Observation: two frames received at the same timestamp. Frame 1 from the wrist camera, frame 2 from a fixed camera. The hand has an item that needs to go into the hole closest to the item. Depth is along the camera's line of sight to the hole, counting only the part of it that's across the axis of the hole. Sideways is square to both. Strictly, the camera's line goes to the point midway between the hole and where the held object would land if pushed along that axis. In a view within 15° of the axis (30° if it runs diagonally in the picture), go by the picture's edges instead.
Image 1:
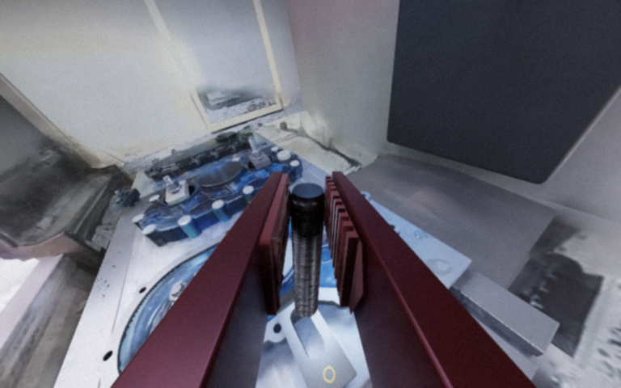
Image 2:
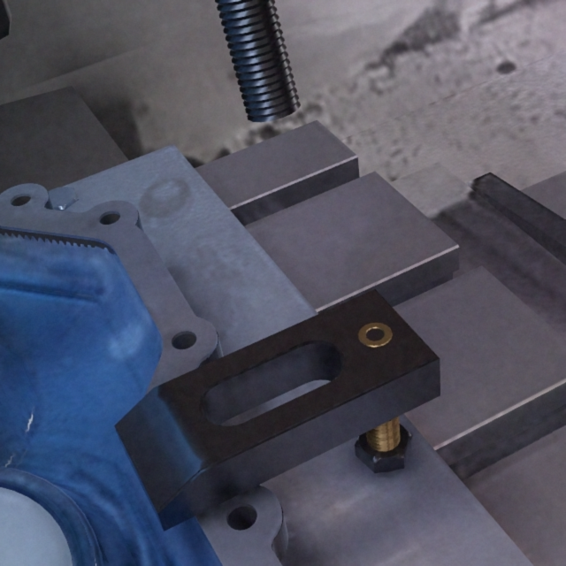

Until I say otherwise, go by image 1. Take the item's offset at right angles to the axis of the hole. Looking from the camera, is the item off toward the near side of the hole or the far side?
Near side

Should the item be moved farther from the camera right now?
Yes

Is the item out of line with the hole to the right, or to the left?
right

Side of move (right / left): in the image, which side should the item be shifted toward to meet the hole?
Left

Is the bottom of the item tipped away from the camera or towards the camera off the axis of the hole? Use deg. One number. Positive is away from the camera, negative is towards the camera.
-1.0

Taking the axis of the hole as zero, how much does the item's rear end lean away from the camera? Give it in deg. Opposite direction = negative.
1.0

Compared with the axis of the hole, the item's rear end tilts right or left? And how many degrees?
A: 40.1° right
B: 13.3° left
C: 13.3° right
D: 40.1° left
C

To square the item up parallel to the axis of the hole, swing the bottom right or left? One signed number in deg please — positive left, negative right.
-13.3
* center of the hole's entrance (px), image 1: (306, 330)
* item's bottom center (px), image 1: (306, 305)
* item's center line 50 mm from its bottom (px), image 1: (307, 250)
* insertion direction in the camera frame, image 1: [0.17, 0.77, 0.61]
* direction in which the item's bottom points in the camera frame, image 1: [-0.02, 0.86, 0.51]
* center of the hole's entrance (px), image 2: (274, 381)
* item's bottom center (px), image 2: (273, 110)
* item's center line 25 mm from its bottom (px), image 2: (250, 20)
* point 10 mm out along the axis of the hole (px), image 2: (270, 360)
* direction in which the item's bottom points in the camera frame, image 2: [0.24, 0.84, 0.49]
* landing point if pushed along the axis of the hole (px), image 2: (309, 343)
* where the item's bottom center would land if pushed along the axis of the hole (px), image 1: (323, 342)

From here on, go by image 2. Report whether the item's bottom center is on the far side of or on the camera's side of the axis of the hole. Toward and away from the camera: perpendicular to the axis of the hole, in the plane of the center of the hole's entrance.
far side

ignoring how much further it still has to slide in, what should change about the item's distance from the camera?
make it closer
